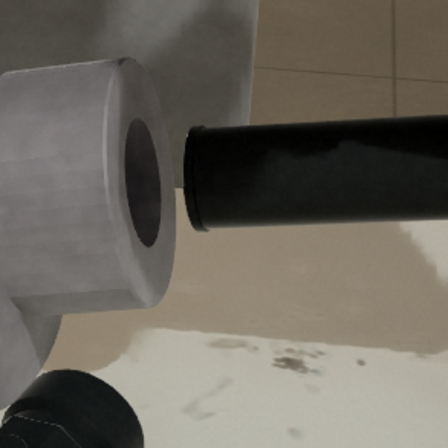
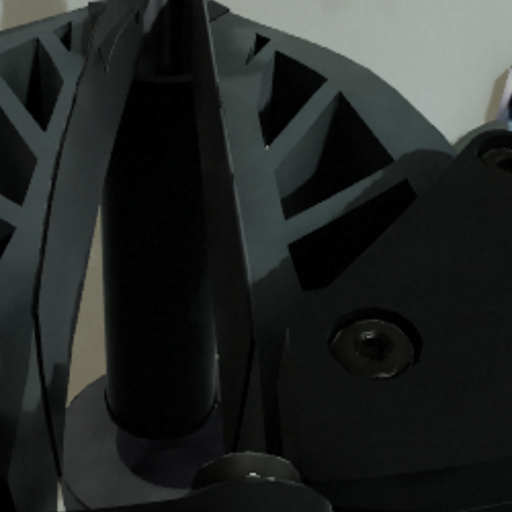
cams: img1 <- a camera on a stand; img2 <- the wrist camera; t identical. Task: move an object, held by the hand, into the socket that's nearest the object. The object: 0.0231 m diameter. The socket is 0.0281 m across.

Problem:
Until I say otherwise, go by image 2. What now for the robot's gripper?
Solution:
Tilt the object's rear end 2° closer to the camera, pivoting on its leading end. Shift the object 4.3 mm right and 2.7 mm closer to the camera. Then push it straight in.
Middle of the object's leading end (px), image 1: (195, 179)
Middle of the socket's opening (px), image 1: (143, 182)
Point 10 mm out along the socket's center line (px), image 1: (188, 178)
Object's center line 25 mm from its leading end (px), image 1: (309, 173)
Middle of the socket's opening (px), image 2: (181, 438)
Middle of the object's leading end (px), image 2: (160, 402)
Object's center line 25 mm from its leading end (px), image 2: (161, 318)
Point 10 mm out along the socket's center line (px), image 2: (181, 411)
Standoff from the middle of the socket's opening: 10.2 mm
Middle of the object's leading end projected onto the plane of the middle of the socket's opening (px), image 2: (161, 429)
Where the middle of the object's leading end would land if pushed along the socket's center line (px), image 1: (149, 183)

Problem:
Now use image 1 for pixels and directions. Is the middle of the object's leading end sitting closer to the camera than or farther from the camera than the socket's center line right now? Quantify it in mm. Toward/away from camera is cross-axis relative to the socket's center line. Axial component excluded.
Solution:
5.1 mm farther
